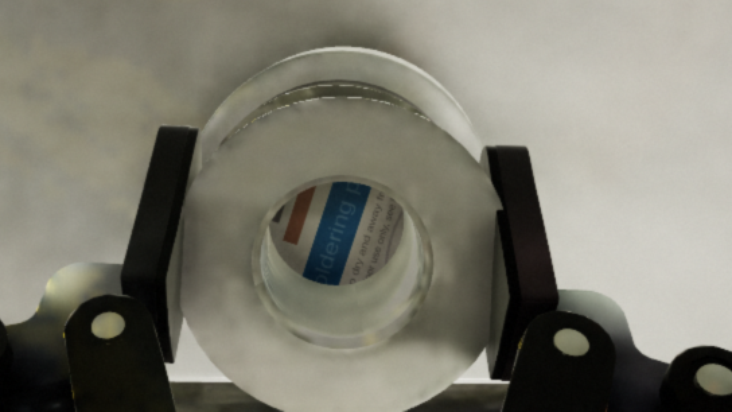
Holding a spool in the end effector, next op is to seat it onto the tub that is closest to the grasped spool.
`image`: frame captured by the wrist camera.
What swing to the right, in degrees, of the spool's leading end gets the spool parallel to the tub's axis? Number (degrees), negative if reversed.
0
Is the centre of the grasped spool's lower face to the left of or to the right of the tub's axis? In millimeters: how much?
0 mm
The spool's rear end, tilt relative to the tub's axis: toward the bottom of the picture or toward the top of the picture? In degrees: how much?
Up, 1°
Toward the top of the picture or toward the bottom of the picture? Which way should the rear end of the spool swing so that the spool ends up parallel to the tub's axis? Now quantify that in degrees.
Down, 1°
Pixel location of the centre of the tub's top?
(337, 214)
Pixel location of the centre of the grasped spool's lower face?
(336, 220)
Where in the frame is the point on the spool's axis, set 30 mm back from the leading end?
(339, 249)
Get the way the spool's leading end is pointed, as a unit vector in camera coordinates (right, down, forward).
[0.00, -0.10, 0.99]
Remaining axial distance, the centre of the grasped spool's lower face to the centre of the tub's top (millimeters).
Can't tell exactly from nearly end-on: probably 2 to 22 mm. A side view would help.
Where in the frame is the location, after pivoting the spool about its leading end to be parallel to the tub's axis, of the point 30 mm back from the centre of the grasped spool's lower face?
(338, 253)
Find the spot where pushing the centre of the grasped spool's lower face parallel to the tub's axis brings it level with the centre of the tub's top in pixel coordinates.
(335, 213)
